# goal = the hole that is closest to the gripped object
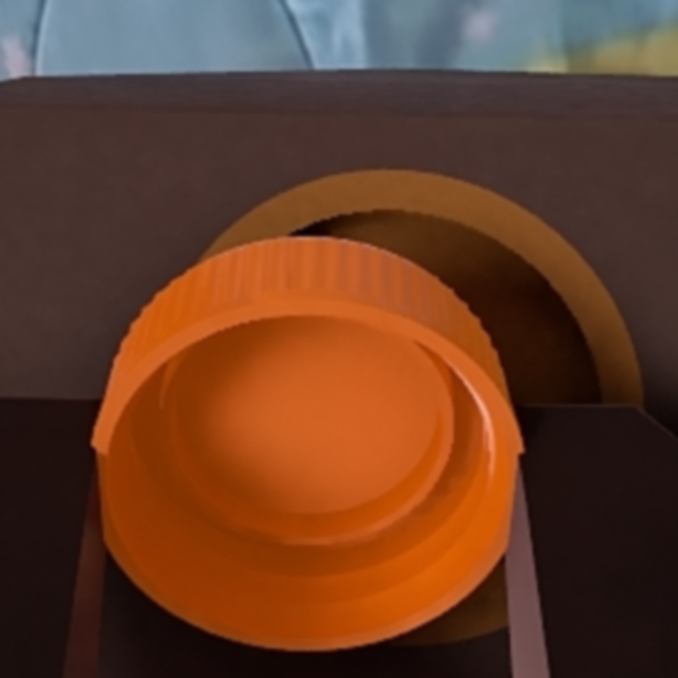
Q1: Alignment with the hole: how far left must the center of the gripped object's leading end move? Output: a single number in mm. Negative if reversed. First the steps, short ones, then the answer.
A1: Leading end at (307, 401), hole at (390, 418)
Gap along the axis ≈ 14.4 mm
Pushed straight in, it lands at (342, 355)
Its miss has a component of 48.9 px left
Scale that way ≈ 11.46 px/mm
Offset = 48.9 / 11.46 = 4.3 mm
So: -4.3
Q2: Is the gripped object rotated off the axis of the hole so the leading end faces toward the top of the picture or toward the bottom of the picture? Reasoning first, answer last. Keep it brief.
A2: Leading end at (307, 401)
10 mm back along its center line: (306, 479)
If it were straight, that would be at (277, 440)
The difference has a component of 39.3 px toward the bottom of the picture
At about 13.29 px/mm, that's 39.3 / 13.29 = 3.0 mm
Its rear end leans asin(3.0 / 10) = 17° that way, so its leading end points toward the top of the picture
So: Up
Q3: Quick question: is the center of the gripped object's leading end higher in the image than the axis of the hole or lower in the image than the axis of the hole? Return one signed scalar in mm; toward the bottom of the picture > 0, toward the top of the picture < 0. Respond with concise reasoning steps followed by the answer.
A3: Leading end at (307, 401), hole at (390, 418)
Gap along the axis ≈ 14.4 mm
Pushed straight in, it lands at (342, 355)
Its miss has a component of 60.3 px toward the top of the picture
Scale that way ≈ 11.17 px/mm
Offset = 60.3 / 11.17 = 5.4 mm
So: -5.4
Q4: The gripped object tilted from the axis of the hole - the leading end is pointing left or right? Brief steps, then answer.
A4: Leading end at (307, 401)
10 mm back along its center line: (306, 479)
If it were straight, that would be at (277, 440)
The difference has a component of 27.4 px right
At about 13.72 px/mm, that's 27.4 / 13.72 = 2.0 mm
Its rear end leans asin(2.0 / 10) = 12° that way, so its leading end points left
So: Left
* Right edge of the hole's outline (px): (603, 432)
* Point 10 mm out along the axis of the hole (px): (370, 454)
